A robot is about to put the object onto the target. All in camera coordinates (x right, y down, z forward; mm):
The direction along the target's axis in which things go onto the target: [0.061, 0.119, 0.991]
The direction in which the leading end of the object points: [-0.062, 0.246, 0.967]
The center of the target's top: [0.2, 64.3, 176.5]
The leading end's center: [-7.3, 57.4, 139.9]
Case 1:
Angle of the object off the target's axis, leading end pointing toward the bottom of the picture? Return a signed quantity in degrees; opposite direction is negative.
7
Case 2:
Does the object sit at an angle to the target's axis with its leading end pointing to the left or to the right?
Left
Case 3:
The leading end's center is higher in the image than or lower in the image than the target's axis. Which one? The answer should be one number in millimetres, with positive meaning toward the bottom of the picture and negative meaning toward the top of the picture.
-2.5
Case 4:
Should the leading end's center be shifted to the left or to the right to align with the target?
Right
